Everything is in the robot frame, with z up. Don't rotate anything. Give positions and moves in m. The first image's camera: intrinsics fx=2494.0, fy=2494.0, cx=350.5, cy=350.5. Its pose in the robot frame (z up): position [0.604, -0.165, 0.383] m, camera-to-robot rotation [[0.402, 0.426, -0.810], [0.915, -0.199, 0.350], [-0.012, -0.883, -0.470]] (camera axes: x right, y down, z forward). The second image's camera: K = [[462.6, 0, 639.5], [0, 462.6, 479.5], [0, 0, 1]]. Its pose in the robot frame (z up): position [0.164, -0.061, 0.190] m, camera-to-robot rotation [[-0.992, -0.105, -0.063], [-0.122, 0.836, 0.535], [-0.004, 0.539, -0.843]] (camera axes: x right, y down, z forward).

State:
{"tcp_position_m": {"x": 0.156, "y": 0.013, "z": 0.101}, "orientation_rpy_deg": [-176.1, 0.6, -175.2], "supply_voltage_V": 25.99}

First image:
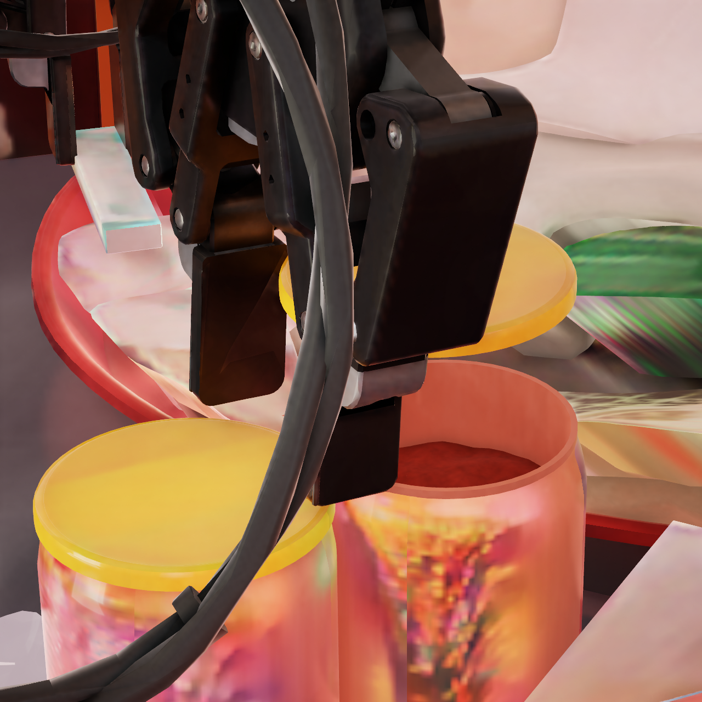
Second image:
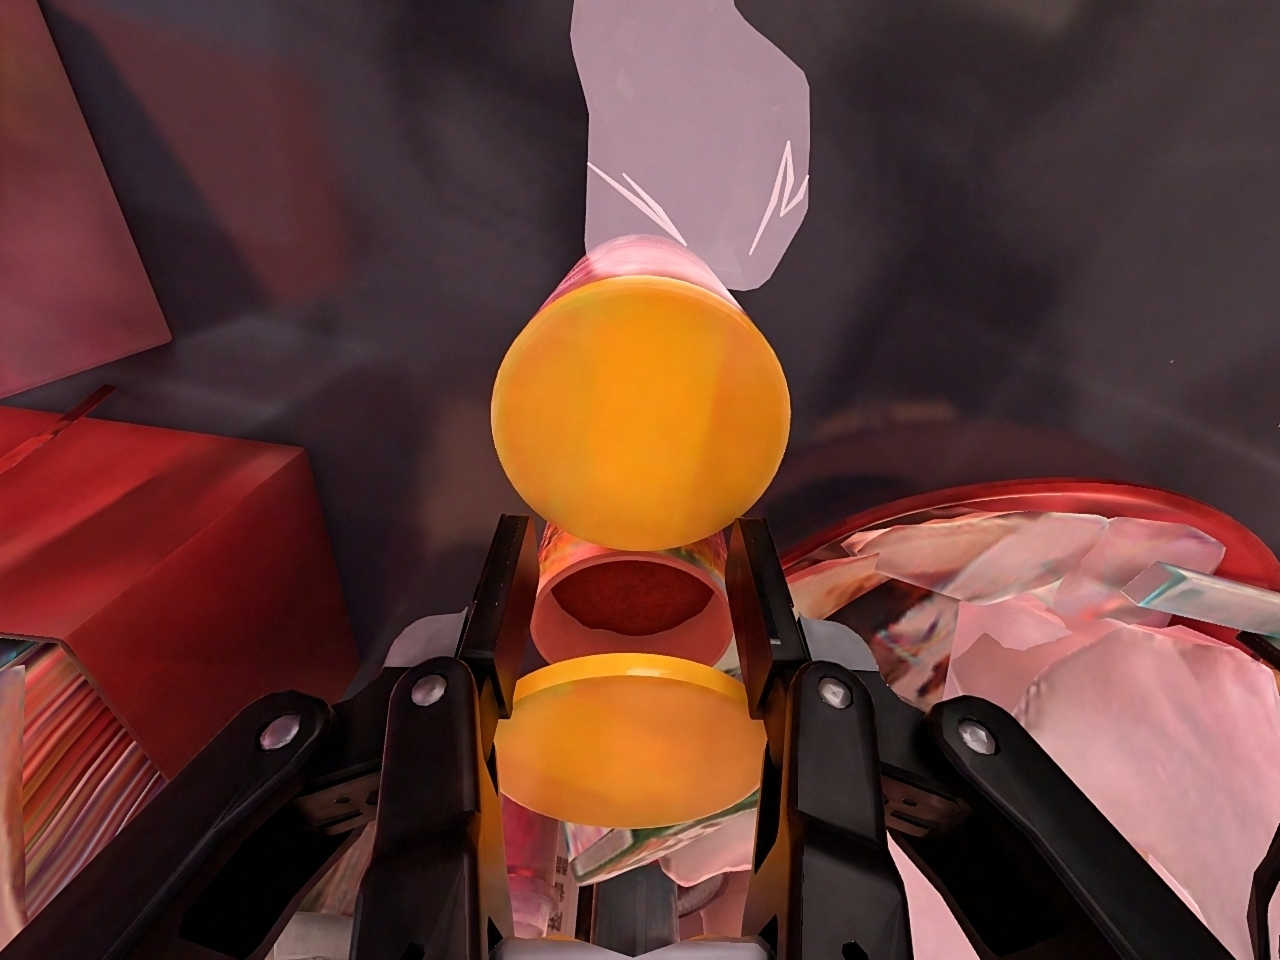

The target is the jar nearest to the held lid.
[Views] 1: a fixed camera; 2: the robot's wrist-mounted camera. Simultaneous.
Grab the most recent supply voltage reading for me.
25.99 V
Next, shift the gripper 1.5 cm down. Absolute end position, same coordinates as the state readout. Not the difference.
{"x": 0.156, "y": 0.013, "z": 0.086}
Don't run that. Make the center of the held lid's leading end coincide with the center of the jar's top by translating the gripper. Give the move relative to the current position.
{"x": -0.001, "y": 0.005, "z": -0.036}
